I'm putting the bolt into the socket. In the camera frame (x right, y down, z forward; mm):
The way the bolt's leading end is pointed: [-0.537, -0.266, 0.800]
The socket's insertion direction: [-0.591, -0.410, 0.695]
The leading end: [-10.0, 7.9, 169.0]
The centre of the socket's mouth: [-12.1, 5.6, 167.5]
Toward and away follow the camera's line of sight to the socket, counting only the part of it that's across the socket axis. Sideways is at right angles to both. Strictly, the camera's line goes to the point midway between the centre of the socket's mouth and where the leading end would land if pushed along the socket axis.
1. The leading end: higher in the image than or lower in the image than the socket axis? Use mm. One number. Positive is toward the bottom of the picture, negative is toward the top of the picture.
0.3
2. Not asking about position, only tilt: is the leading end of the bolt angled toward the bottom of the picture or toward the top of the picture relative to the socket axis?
Down
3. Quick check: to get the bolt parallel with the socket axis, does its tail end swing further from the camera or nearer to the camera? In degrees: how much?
10° further
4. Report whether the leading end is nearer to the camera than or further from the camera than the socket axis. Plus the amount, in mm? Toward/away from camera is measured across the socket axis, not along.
3.3 mm further
